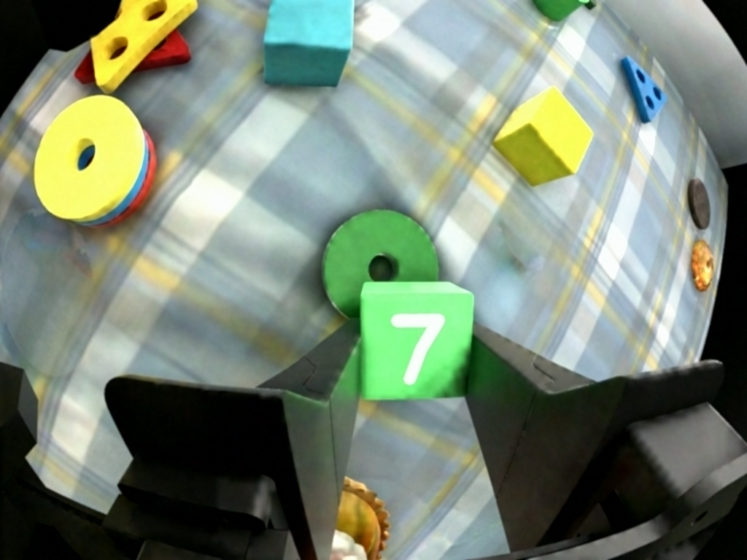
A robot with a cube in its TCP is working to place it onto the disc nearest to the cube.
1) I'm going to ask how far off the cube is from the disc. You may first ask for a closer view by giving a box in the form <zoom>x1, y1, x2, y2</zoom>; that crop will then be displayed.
<zoom>130, 190, 500, 560</zoom>
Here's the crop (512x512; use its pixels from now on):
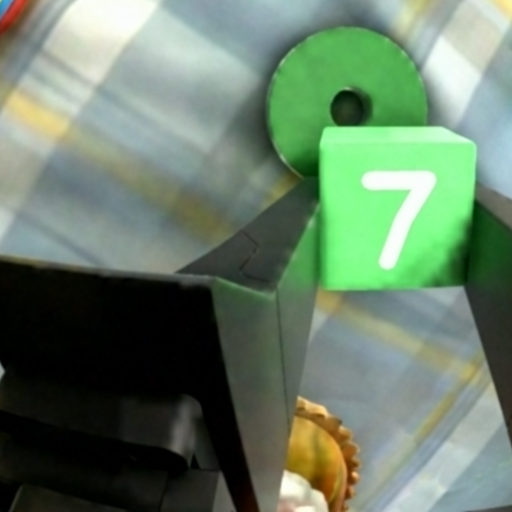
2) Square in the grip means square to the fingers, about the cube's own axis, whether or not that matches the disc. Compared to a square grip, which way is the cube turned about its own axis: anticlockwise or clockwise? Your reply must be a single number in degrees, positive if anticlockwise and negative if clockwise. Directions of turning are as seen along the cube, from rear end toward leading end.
1
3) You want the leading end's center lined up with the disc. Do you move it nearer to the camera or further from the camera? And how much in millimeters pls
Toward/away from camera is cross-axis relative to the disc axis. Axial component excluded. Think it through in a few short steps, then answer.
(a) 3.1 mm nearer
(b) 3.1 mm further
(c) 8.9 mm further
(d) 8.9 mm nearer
Leading end at [383, 186], disc at [352, 109]
Gap along the axis ≈ 9.1 mm
Pushed straight on, it lands at [371, 181]
Its miss has a component of 31.6 px further from the camera
Scale that way ≈ 3.57 px/mm
Offset = 31.6 / 3.57 = 8.9 mm
Answer: d
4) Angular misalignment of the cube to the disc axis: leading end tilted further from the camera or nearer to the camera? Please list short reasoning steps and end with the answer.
Leading end at [383, 186]
30 mm back along its center line: [398, 220]
If it were straight, that would be at [438, 206]
The difference has a component of 33.9 px nearer to the camera
At about 4.62 px/mm, that's 33.9 / 4.62 = 7.3 mm
Its rear end leans asin(7.3 / 30) = 14° that way, so its leading end points further from the camera
Answer: Further
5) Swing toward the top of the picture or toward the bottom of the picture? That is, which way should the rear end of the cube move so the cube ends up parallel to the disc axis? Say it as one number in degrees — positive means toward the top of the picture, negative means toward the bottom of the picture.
7
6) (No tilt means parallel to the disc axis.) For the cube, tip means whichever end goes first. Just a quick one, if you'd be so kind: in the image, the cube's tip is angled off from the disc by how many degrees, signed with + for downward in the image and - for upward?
-7°
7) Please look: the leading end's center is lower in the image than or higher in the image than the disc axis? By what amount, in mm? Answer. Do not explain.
18.0 mm lower
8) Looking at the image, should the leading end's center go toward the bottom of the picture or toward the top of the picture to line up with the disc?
Up
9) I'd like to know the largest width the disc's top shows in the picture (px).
166
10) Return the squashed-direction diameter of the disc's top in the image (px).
157
